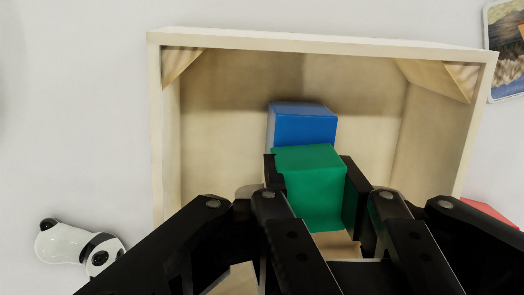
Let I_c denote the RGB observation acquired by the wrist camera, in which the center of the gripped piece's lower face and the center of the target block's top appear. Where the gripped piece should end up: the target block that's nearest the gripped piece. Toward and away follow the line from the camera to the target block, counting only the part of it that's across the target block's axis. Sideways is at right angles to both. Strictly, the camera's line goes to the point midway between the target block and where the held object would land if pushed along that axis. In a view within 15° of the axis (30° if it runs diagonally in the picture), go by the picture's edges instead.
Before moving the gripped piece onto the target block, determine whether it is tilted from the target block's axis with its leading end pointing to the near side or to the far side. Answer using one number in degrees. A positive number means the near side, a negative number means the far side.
1
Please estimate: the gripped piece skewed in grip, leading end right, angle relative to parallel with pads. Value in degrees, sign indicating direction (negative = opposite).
-1
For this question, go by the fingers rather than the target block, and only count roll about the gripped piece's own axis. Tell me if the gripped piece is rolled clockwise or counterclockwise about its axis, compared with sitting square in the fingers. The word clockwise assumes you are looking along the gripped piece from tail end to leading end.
Counterclockwise
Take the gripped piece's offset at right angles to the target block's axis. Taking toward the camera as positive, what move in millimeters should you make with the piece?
-1.0 mm
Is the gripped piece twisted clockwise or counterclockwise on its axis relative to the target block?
Counterclockwise
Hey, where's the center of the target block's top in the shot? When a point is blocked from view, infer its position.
(301, 175)
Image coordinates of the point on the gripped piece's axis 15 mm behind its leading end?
(306, 188)
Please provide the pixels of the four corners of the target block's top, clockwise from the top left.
(275, 113), (339, 116), (323, 229), (266, 228)
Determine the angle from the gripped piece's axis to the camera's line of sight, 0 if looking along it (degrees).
27 deg
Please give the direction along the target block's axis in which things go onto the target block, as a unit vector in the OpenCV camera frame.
[-0.07, -0.34, 0.94]
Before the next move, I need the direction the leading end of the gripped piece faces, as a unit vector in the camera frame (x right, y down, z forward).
[-0.08, -0.35, 0.93]
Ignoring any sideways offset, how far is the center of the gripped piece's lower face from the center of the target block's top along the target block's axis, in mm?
0.7 mm
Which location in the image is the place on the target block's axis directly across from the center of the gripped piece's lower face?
(301, 175)
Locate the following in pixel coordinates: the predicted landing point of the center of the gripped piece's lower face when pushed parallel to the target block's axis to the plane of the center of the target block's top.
(300, 173)
